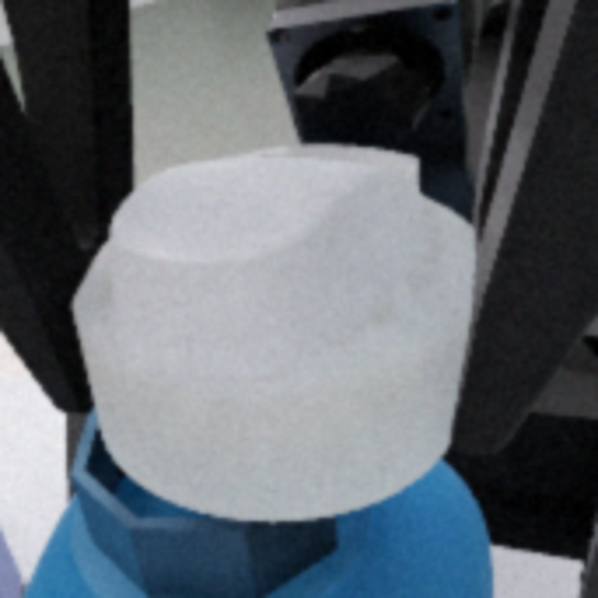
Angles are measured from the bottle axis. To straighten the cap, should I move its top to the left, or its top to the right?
Top to the left
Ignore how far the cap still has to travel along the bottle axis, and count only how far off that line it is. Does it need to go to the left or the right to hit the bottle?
left
